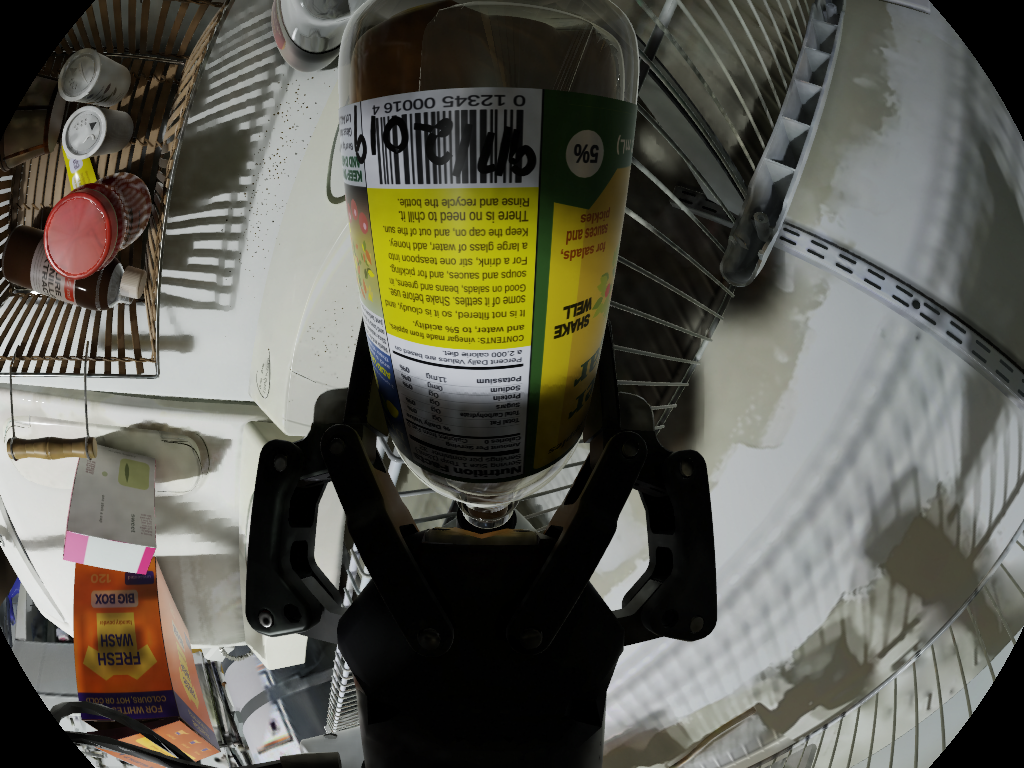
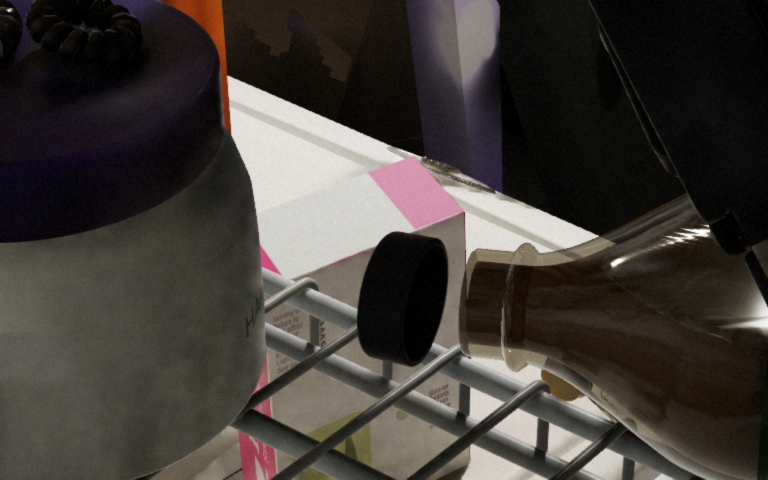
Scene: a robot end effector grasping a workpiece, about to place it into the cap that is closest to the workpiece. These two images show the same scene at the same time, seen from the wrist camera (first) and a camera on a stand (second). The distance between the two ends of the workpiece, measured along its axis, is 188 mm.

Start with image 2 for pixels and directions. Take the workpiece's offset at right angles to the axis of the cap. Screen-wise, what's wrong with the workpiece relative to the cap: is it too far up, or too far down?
It's too far up on the screen.

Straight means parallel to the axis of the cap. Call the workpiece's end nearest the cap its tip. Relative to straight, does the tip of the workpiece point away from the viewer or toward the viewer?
toward

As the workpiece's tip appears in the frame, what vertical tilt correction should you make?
Tip tilted up
